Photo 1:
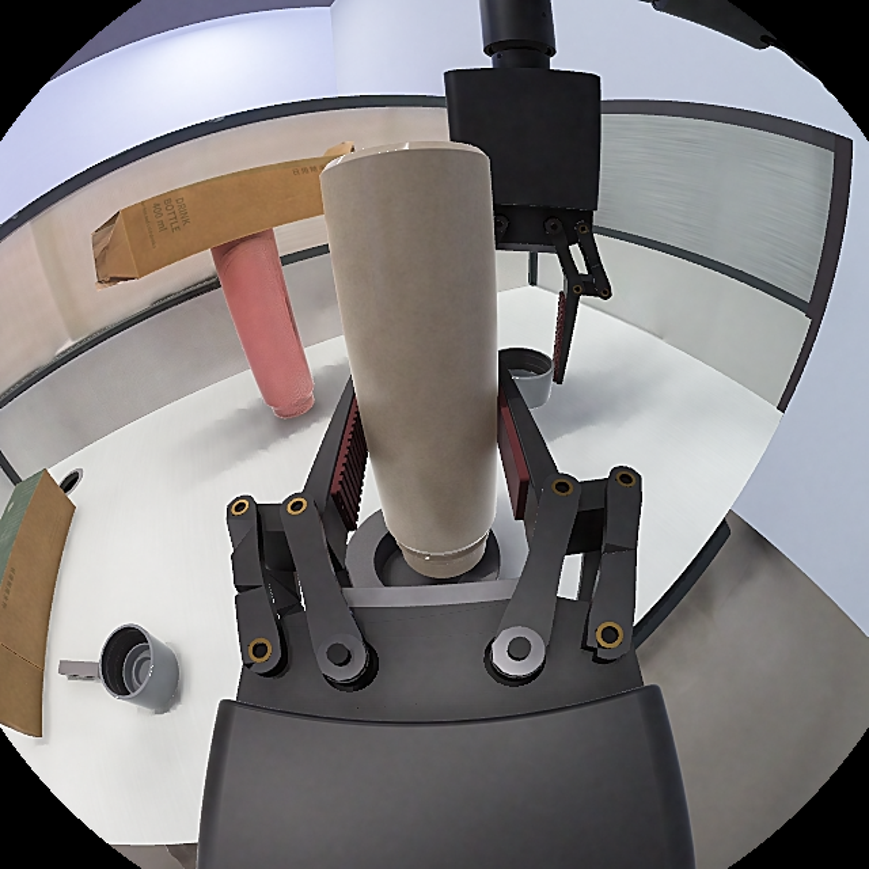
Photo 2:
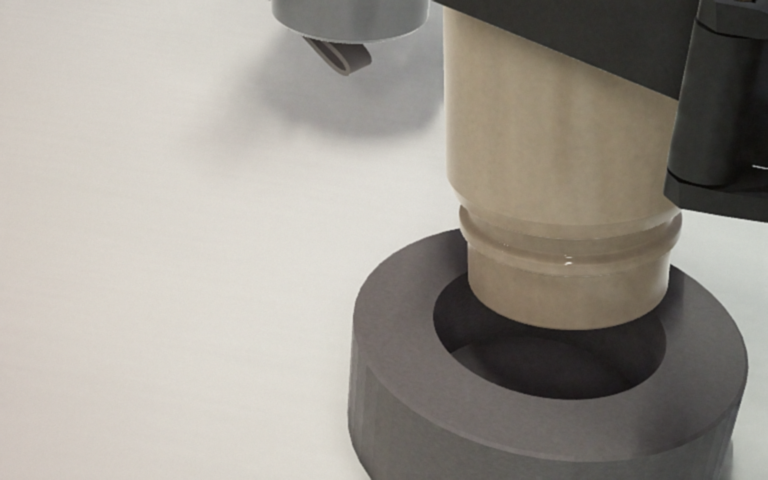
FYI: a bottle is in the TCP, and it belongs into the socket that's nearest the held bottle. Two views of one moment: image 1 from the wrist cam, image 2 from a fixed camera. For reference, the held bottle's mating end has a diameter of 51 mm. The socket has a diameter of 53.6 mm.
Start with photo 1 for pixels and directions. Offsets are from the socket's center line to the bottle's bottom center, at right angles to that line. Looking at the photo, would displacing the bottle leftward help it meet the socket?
Yes

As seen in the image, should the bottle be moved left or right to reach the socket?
Left

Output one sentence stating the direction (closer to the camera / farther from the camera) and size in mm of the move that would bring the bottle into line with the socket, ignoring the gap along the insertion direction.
Move it 3.4 mm closer to the camera.

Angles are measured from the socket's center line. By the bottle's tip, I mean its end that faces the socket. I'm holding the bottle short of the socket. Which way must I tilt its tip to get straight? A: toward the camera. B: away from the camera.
B

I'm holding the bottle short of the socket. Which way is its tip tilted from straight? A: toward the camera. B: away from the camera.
A

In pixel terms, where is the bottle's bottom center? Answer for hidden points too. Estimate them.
(443, 544)

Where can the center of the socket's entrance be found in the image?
(420, 556)

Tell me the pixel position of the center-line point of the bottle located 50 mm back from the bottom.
(436, 477)

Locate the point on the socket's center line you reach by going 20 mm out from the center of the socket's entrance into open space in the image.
(416, 537)

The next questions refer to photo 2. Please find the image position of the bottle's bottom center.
(566, 277)

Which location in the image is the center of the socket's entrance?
(549, 324)

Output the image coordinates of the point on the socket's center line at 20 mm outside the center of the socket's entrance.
(561, 251)

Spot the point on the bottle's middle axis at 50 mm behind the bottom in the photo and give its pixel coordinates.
(574, 79)

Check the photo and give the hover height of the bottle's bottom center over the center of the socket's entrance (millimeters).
4.1 mm

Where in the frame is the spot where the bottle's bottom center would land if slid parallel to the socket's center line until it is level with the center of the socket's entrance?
(564, 292)

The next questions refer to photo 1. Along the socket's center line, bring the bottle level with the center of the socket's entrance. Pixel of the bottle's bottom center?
(443, 548)

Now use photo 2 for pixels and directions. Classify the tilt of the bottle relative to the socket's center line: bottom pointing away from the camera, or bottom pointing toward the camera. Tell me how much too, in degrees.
toward, 2.9°

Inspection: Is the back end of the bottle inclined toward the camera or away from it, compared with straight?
The back end is inclined 2.9° away from the camera.
